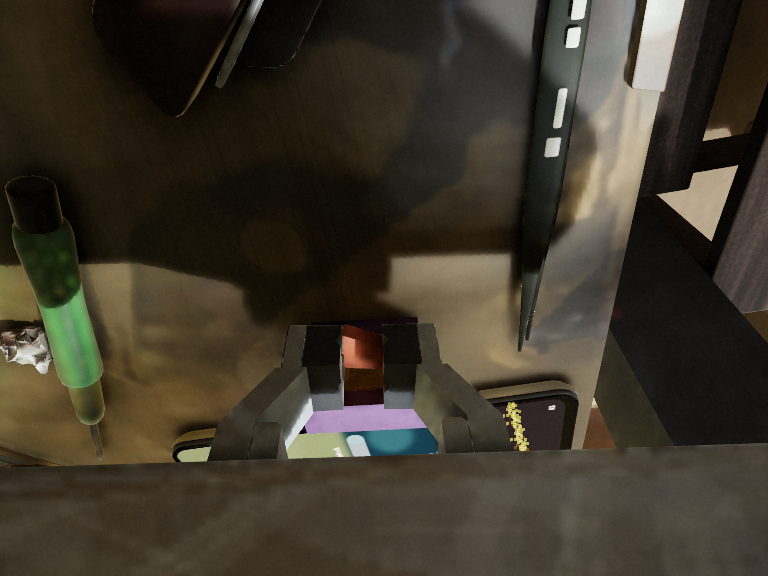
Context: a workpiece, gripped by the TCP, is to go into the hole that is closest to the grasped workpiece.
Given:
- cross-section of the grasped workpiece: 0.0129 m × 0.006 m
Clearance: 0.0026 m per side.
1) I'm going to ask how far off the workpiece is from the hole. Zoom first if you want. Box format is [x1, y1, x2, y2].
[310, 310, 450, 450]
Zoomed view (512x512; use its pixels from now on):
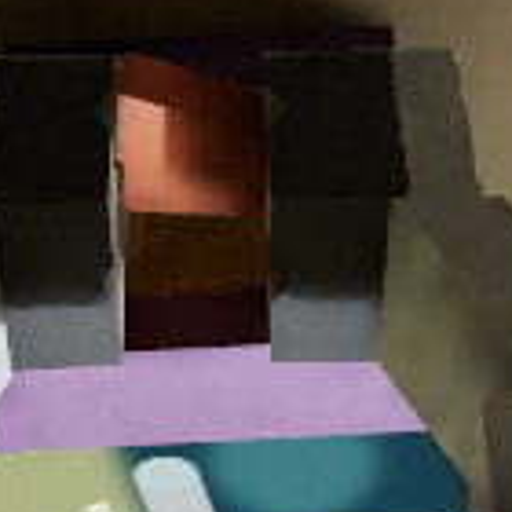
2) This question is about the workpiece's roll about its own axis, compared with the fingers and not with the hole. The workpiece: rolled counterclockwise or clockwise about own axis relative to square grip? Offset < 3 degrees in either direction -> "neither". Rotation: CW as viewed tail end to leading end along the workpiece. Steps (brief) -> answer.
Across its leading end, its midline runs from [122, 189] to [273, 195]
Square in the fingers, that would run from [121, 197] to [273, 187]
So it's rolled about 8° clockwise
Final answer: Clockwise
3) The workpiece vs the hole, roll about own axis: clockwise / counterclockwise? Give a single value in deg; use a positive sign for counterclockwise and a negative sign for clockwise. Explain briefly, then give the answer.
Across its leading end, its midline runs from [122, 189] to [273, 195]
Matched to the hole, that would run from [121, 197] to [273, 188]
So it's rolled about 7° clockwise
Final answer: -7
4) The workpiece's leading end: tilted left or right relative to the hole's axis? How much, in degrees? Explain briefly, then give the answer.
Leading end at [197, 192]
10 mm back along its center line: [186, 108]
If it were straight, that would be at [187, 109]
The difference has a component of 1.3 px left
At about 12.95 px/mm, that's 1.3 / 12.95 = 0.1 mm
Its tail end leans asin(0.1 / 10) = 1° that way, so its leading end points right
Final answer: Right, 1 degree
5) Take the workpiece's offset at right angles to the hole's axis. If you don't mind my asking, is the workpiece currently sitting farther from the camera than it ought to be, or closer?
farther
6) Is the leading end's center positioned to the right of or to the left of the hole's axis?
Left
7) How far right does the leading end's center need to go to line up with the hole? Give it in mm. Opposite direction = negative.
1.8
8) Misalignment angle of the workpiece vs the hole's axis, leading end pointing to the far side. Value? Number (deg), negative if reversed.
-1
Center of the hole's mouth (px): [223, 226]
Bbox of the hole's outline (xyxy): [110, 170, 336, 287]
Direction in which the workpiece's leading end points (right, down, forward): [0.06, 0.75, 0.65]
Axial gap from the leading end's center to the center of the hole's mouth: 2.3 mm
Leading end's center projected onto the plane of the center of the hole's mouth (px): [199, 210]
